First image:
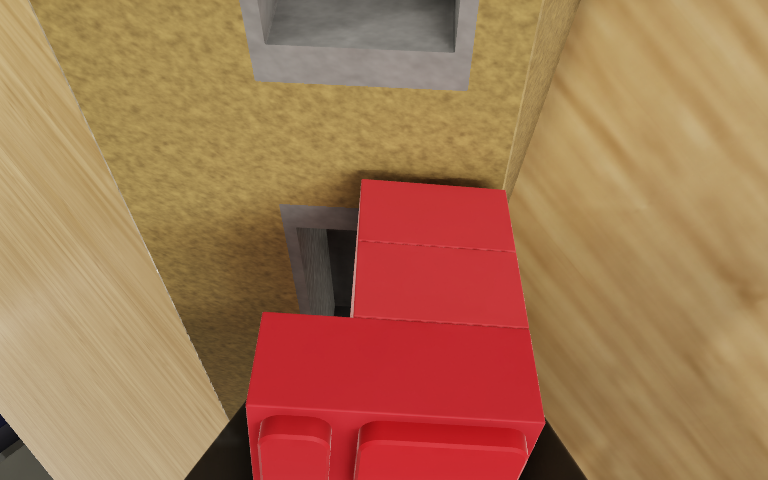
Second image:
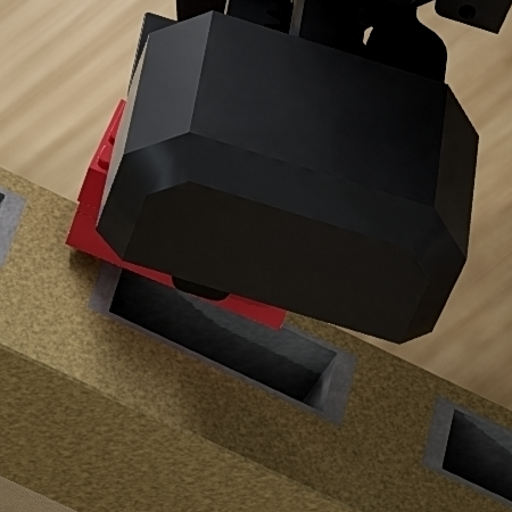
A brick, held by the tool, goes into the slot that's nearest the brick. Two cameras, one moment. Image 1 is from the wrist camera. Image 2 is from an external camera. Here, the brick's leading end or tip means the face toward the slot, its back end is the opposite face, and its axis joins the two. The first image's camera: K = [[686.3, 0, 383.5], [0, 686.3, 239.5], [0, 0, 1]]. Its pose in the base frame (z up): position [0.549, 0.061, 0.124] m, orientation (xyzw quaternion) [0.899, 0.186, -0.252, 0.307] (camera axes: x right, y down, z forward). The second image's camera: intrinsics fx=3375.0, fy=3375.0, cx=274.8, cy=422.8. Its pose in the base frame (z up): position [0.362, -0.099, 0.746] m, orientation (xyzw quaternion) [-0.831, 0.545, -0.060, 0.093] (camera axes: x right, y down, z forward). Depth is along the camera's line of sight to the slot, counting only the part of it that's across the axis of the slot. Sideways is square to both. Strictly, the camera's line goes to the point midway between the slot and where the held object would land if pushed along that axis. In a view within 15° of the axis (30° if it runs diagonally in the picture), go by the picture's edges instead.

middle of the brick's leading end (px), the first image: (409, 321)
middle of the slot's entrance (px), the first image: (369, 327)
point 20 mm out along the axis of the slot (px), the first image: (357, 453)
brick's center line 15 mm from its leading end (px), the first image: (410, 421)
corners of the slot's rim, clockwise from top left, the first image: (296, 227), (436, 235), (420, 396), (323, 390)
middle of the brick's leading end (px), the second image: (181, 264)
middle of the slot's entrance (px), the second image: (224, 332)
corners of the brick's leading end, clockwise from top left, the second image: (86, 198), (297, 283), (279, 330), (64, 244)
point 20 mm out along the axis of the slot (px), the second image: (264, 275)
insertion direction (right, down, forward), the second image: [-0.42, 0.57, 0.70]
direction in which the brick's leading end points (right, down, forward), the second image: [-0.29, 0.67, 0.69]
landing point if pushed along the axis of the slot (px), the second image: (169, 283)
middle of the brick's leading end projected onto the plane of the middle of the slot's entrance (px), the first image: (411, 279)

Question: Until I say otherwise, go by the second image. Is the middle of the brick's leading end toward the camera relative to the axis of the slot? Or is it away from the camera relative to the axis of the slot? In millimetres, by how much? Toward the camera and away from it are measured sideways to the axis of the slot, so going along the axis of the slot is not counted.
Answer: 3 mm away

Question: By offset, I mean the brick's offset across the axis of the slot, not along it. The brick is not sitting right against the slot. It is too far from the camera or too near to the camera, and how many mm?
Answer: Too far from the camera, by 3 mm.

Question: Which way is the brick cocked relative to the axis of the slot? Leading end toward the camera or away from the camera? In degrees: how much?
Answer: 1.1° toward

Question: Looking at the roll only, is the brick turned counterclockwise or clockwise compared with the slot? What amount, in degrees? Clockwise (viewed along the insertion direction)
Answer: 4.6° clockwise

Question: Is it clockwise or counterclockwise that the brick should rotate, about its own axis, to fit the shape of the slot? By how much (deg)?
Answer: 4.6° counterclockwise

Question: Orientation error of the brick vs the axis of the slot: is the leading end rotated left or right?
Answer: right

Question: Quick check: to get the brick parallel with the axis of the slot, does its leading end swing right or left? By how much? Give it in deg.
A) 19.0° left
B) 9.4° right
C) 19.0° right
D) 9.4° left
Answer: D

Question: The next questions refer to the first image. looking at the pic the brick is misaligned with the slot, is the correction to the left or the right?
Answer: to the left
